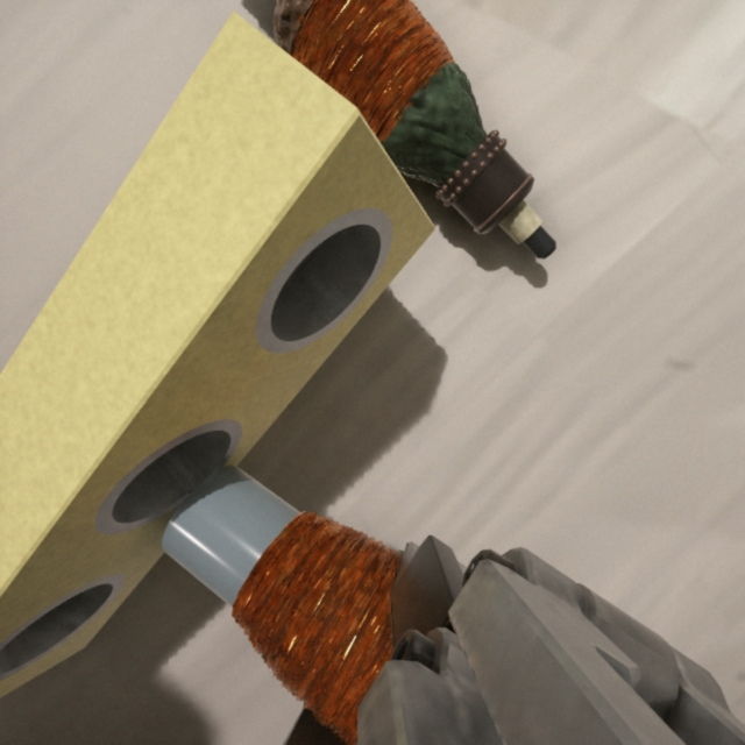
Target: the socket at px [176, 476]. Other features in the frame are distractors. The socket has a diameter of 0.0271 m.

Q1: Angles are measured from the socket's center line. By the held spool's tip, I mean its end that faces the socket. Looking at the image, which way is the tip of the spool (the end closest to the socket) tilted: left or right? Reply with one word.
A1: left
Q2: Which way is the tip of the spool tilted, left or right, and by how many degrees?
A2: Left, 11 degrees
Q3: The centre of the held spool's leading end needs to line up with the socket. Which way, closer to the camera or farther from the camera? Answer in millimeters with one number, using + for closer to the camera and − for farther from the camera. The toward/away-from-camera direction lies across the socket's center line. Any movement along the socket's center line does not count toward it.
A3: +19
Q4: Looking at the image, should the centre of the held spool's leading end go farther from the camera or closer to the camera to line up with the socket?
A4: closer
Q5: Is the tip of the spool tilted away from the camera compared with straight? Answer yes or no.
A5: yes
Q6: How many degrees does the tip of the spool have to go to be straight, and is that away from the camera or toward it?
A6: 6°, toward the camera
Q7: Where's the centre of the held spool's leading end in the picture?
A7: [203, 508]
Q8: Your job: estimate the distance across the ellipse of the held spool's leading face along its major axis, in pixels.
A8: 112
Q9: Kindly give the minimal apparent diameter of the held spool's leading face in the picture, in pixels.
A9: 37
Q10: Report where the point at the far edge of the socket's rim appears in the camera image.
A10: [189, 492]
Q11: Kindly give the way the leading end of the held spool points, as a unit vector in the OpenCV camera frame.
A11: [-0.83, -0.50, 0.24]
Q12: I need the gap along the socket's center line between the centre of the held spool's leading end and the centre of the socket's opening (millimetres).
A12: 4
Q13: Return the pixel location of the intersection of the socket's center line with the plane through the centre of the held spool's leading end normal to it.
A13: [186, 489]
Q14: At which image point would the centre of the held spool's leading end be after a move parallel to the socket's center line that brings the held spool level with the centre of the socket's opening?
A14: [194, 497]
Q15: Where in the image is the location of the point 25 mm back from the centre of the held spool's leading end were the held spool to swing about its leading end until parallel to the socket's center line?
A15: [268, 589]
